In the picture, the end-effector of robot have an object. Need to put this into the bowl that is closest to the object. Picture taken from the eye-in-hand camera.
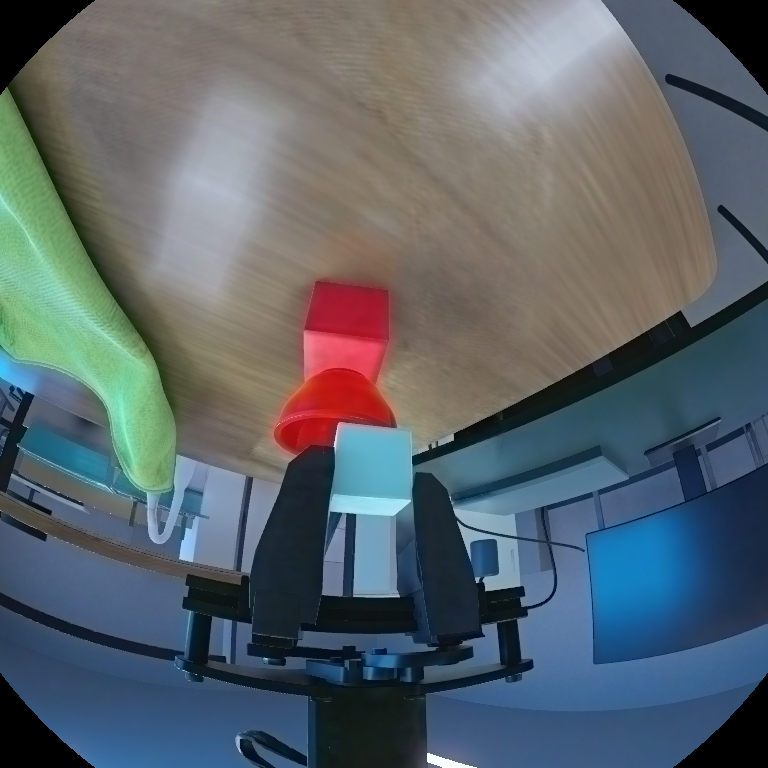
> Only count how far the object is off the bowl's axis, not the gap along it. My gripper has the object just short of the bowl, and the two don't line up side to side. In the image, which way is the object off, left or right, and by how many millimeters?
Right, 11 mm
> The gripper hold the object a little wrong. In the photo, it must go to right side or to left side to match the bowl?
Left side
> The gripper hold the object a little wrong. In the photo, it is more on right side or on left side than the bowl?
Right side
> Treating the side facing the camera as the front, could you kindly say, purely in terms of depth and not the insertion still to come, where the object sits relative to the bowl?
In front of it
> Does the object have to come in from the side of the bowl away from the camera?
No
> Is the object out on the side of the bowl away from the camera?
No
